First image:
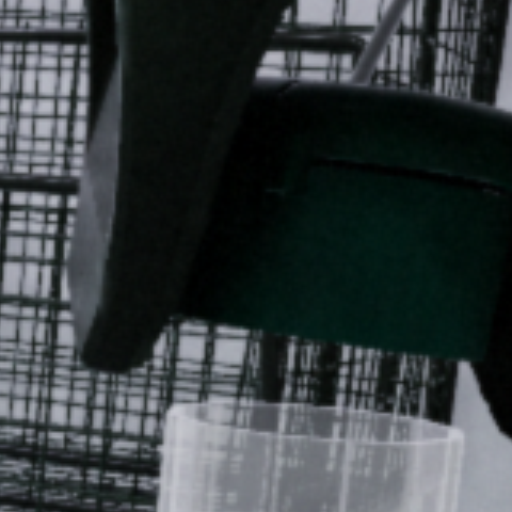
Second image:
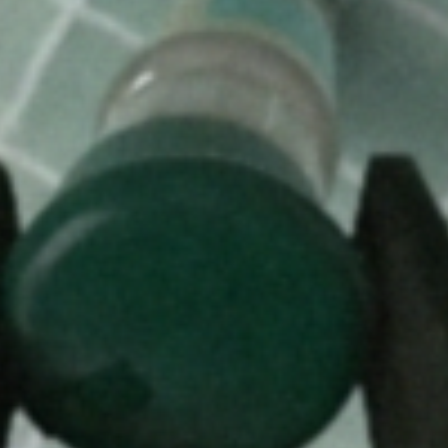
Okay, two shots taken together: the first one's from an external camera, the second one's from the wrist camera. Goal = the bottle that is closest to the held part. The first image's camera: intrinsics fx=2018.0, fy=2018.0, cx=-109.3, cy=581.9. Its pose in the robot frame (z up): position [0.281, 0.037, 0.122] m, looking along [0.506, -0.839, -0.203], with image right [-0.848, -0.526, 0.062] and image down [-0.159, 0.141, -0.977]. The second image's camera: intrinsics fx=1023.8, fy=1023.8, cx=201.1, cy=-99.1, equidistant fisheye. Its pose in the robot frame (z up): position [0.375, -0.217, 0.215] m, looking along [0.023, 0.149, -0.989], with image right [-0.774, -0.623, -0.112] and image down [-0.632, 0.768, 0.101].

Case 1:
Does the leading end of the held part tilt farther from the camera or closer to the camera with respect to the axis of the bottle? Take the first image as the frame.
Closer
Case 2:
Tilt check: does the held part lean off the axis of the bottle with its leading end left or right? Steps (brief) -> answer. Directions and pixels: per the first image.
Leading end at (321, 336)
20 mm back along its center line: (358, 143)
If it were straight, that would be at (342, 141)
The difference has a component of 15.9 px right
At about 9.92 px/mm, that's 15.9 / 9.92 = 1.6 mm
Its rear end leans asin(1.6 / 20) = 5° that way, so its leading end points left
=> Left
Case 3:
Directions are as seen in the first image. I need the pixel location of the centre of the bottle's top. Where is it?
(312, 420)
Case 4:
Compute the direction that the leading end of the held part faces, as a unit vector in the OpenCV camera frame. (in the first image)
[-0.15, 0.97, 0.18]
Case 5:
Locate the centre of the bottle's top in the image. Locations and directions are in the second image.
(195, 219)
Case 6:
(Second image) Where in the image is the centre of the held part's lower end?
(186, 249)
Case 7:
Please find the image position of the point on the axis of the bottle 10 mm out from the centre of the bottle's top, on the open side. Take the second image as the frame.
(185, 253)
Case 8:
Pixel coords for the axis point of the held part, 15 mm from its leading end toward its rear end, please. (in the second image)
(181, 310)
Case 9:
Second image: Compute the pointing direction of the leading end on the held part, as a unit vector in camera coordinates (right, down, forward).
[0.02, -0.09, 1.00]
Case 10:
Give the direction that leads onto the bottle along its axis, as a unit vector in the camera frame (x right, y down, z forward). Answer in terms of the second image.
[0.11, -0.10, 0.99]
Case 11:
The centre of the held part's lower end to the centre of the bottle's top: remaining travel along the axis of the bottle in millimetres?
8.9 mm
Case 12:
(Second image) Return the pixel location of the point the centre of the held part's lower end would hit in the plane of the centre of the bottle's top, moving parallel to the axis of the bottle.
(195, 219)
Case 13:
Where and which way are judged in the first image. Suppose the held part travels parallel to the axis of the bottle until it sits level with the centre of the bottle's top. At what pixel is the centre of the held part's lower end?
(312, 420)
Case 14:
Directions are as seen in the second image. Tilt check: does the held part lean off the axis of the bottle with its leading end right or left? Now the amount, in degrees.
5 degrees left
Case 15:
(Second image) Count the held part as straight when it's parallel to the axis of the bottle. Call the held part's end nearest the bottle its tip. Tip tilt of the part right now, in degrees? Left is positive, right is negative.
+5°
